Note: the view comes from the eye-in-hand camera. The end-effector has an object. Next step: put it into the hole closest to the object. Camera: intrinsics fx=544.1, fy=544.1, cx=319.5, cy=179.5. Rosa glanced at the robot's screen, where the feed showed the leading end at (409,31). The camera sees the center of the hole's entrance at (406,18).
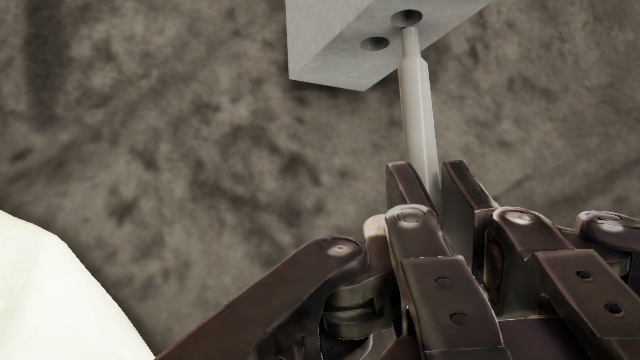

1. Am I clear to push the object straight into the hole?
Not yet. Move the object 1 mm left and 6 mm closer to the camera. Then guide it straight in.

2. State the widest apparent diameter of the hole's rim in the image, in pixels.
34 px

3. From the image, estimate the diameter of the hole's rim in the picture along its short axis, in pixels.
17 px

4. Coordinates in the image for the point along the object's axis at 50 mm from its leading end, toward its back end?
(422,171)

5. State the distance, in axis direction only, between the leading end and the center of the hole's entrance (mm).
2 mm

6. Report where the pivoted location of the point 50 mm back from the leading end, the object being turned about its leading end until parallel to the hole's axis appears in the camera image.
(424,170)

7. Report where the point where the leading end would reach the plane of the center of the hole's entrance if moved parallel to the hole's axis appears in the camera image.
(408,27)

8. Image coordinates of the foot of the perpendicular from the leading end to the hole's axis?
(406,22)

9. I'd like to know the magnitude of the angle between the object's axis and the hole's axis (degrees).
1°
